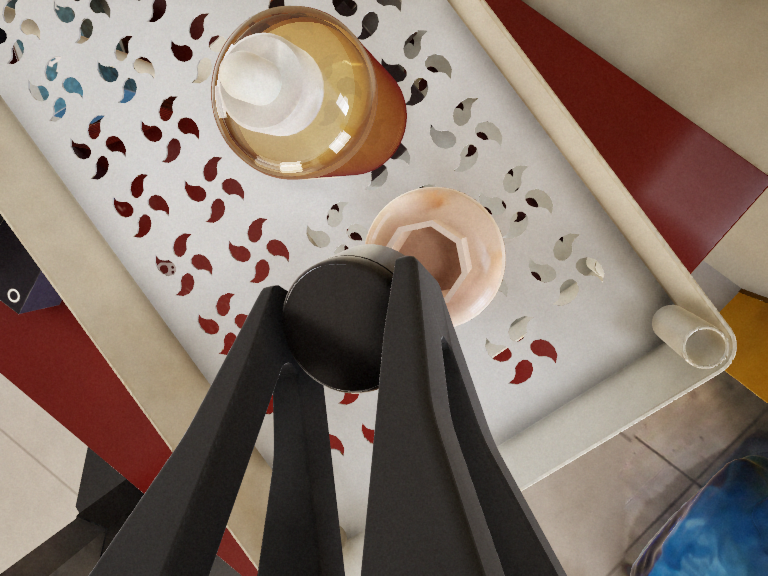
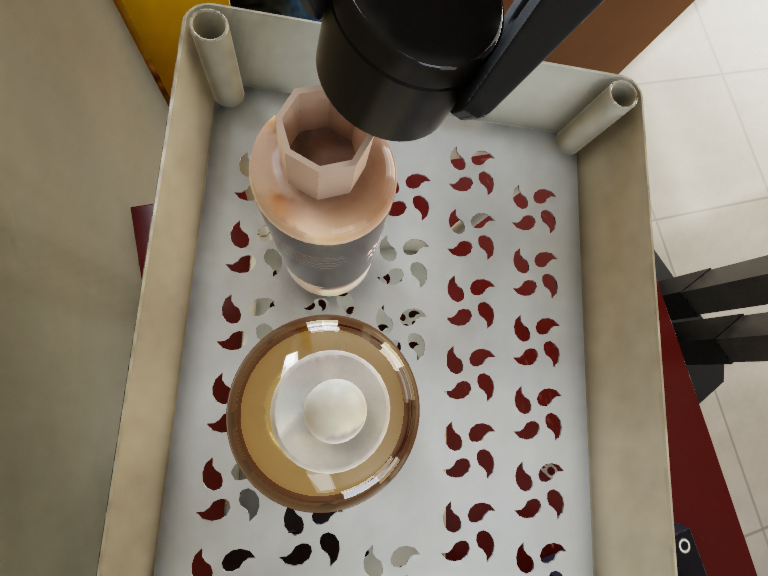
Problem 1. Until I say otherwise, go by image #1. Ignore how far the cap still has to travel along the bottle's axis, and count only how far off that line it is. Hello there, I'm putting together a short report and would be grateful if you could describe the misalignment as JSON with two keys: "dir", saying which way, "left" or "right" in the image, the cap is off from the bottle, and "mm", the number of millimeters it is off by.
{"dir": "left", "mm": 8.1}
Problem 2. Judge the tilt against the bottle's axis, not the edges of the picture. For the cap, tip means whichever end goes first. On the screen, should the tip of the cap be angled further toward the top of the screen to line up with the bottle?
No
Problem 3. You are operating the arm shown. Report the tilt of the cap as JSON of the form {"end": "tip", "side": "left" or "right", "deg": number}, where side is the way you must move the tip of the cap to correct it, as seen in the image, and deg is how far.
{"end": "tip", "side": "left", "deg": 7}
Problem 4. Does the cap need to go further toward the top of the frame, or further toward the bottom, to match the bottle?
Further toward the top
